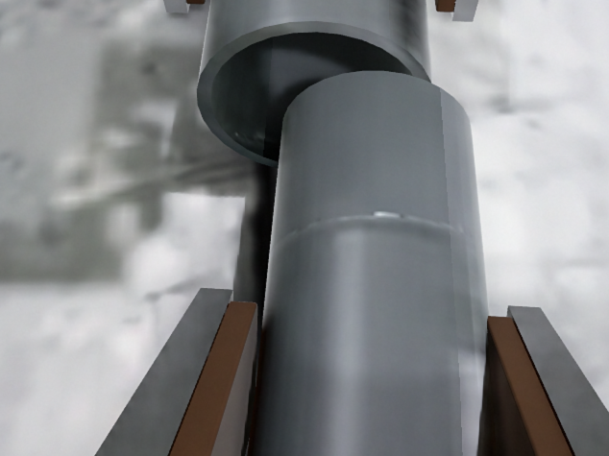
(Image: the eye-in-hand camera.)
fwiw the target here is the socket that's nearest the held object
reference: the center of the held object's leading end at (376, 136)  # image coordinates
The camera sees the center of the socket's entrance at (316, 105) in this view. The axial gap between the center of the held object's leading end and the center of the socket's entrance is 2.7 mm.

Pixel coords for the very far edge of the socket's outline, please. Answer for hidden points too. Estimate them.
(319, 164)
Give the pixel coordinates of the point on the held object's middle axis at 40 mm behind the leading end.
(365, 420)
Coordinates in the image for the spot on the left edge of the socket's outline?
(210, 105)
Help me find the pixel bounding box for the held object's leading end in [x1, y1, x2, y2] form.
[282, 70, 471, 189]
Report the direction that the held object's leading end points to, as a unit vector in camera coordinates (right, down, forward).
[0.05, -0.82, 0.58]
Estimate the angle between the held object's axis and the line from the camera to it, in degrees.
51°
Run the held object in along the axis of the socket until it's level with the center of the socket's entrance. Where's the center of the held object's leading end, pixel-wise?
(376, 121)
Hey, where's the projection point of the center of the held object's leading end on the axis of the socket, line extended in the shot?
(315, 120)
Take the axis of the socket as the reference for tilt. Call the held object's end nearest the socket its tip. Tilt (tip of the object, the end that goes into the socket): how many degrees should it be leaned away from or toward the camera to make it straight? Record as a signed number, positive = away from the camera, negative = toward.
-2°
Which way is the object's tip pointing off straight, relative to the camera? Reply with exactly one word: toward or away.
away
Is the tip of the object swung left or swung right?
It's swung right.
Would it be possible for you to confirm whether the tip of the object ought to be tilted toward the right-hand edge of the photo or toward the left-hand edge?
It ought to be tilted toward the left-hand edge.
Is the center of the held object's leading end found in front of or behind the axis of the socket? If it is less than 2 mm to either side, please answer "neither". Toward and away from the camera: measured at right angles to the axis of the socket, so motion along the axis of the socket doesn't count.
Behind
